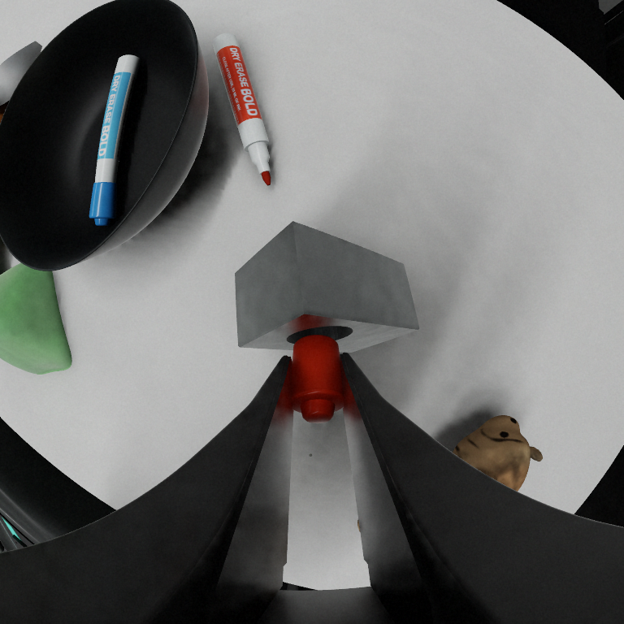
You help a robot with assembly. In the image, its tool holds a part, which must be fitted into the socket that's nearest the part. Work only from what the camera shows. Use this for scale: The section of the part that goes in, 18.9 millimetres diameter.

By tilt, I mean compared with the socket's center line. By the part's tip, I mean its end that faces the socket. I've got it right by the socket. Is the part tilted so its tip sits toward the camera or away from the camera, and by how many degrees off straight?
Tip away from the camera, 22°

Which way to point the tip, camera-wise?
Toward the camera.

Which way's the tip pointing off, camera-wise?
Away from the camera.

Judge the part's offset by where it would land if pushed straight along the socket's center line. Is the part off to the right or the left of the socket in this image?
The left

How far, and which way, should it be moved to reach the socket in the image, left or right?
2.0 mm right

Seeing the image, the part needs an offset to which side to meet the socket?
The right

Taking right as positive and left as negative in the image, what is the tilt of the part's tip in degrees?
5°

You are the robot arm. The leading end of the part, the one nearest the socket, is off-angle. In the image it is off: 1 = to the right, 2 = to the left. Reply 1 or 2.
1
